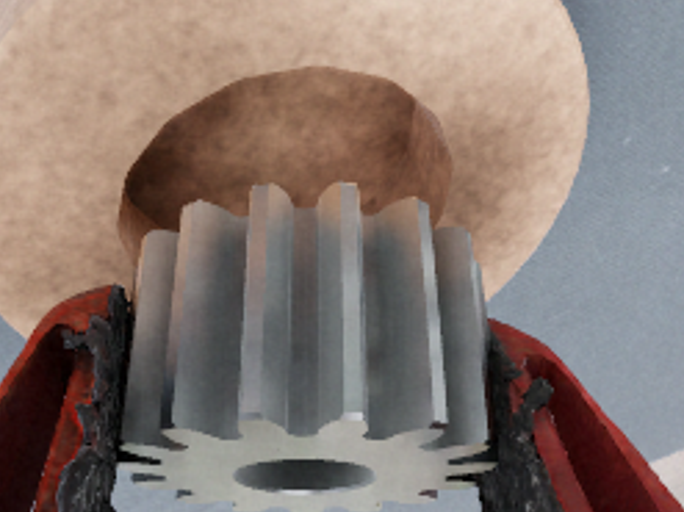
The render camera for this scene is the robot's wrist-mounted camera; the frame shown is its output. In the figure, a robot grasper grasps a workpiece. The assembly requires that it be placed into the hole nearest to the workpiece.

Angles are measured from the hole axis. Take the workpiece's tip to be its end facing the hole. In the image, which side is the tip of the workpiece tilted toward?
Right

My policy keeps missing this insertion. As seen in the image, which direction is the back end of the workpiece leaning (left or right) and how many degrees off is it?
Left, 15 degrees

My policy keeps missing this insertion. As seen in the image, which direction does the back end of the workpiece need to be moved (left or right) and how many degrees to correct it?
Right, 15 degrees

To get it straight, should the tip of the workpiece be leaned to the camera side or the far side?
Lean it 10° to the far side.

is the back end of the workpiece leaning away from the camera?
yes

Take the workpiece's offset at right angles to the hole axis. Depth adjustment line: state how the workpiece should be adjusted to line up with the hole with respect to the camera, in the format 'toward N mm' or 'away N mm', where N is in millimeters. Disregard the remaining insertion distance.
toward 2.4 mm
